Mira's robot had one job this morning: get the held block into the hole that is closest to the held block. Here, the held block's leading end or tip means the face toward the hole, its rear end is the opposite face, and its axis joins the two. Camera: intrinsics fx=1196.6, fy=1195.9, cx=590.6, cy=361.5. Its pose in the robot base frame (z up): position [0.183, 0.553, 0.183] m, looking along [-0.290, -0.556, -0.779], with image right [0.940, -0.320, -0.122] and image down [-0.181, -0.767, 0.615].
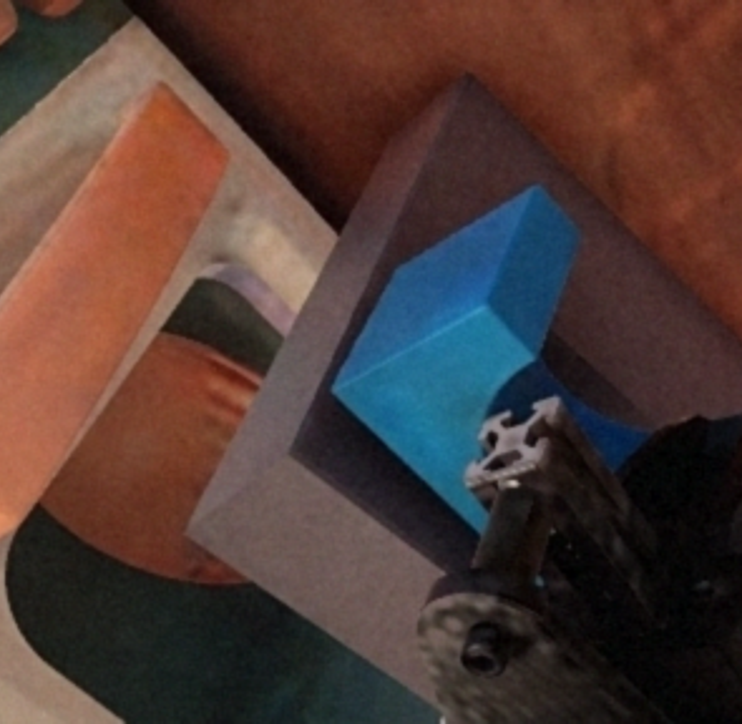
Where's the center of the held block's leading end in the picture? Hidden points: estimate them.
(498, 461)
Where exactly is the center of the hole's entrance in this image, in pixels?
(572, 412)
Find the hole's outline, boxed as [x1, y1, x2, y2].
[422, 249, 692, 574]
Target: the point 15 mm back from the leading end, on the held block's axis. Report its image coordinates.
(573, 427)
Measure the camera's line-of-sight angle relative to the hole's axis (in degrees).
58
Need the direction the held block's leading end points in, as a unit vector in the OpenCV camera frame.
[-0.77, 0.37, 0.52]
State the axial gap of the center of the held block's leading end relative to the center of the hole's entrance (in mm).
4.8
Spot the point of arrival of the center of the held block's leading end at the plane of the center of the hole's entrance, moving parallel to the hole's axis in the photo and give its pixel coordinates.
(477, 475)
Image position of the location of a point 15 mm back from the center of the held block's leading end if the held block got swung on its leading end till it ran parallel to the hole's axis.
(568, 415)
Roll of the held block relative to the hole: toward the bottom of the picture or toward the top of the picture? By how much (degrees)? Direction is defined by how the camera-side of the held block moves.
2° up
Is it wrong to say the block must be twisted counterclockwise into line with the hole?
No
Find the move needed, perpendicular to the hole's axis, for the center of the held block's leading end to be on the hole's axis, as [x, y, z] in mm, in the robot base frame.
[6.5, -14.1, -29.5]
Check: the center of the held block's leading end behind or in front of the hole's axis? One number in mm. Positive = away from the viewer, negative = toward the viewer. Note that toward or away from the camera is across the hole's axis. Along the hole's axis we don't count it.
-33.3
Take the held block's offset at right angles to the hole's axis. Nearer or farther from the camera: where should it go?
farther
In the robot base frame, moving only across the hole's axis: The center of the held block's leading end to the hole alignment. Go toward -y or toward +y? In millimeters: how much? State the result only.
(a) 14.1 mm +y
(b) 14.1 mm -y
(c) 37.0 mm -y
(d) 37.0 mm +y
b
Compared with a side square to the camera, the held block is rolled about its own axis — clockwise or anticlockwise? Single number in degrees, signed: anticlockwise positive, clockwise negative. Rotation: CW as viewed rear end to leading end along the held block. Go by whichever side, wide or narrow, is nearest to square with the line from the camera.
+32
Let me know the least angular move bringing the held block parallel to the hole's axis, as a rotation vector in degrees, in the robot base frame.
[-2, 4, 6]
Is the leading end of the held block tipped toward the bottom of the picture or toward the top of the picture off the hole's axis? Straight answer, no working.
Up
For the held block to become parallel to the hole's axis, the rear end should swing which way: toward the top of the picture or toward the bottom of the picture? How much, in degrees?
7° up
